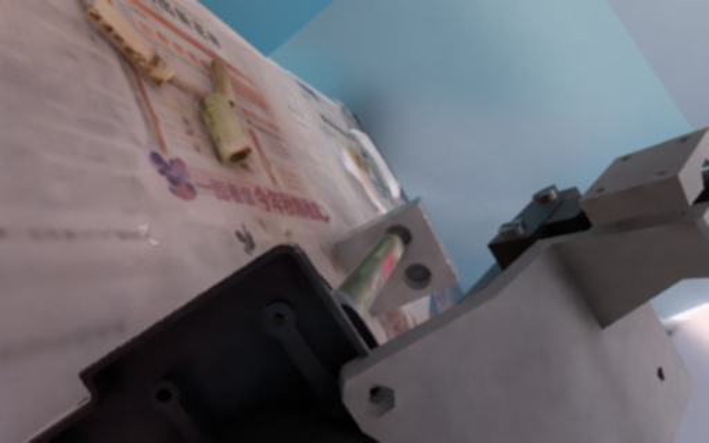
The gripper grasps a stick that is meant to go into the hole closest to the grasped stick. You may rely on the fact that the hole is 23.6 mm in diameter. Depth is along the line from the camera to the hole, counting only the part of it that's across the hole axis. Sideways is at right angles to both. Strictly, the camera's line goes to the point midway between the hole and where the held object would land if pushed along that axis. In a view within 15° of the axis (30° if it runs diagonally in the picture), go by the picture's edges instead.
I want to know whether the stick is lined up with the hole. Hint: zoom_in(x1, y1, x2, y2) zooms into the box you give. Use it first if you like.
zoom_in(310, 180, 450, 320)
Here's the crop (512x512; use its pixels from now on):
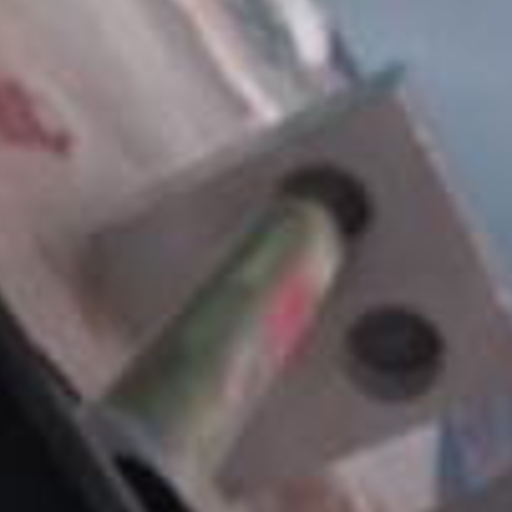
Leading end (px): [293, 243]
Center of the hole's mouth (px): [318, 213]
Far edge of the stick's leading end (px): [276, 285]
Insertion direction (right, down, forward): [0.21, -0.20, 0.96]
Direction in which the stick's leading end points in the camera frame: [0.33, -0.28, 0.90]
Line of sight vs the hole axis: 15°
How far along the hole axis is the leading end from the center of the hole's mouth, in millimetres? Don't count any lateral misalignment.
Unclear from this far: roughly 0 to 30 mm. A closer look would settle it.
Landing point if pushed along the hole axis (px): [302, 224]
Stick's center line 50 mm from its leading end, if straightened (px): [260, 317]
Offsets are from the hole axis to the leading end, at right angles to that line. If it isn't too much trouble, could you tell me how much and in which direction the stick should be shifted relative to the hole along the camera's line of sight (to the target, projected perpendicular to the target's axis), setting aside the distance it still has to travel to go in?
4 mm toward the camera
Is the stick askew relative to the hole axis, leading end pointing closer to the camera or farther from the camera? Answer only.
Closer
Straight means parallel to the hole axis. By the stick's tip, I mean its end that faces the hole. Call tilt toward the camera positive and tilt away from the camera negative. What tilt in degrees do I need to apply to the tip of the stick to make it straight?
-8°
